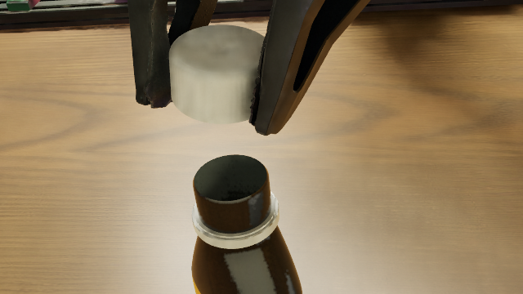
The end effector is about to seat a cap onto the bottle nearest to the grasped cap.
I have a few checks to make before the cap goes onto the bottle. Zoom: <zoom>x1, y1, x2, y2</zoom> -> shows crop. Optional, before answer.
<zoom>40, 0, 330, 290</zoom>
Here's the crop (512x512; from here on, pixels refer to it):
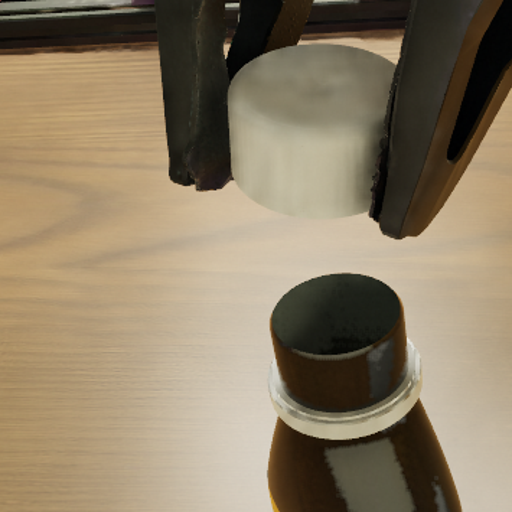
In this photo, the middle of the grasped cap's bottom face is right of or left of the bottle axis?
Right
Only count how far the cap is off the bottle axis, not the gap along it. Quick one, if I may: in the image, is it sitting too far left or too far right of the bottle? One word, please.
right
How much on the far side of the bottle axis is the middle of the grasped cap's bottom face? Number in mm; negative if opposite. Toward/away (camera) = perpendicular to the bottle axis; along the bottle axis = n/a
+2
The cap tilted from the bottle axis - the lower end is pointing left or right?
Left
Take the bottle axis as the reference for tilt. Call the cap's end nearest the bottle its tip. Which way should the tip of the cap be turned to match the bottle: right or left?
Right
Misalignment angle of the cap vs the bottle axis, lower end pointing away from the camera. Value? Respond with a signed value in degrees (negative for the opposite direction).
+4.5
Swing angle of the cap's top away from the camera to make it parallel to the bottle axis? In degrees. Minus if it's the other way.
+4.5
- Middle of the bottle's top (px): [336, 312]
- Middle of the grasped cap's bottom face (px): [322, 165]
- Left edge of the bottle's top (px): [267, 321]
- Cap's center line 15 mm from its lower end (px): [321, 87]
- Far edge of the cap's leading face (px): [315, 117]
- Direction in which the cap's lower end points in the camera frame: [-0.03, 0.77, 0.64]
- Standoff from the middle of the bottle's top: 30 mm
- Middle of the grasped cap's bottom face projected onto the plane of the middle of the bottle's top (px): [341, 305]
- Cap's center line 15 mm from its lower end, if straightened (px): [310, 85]
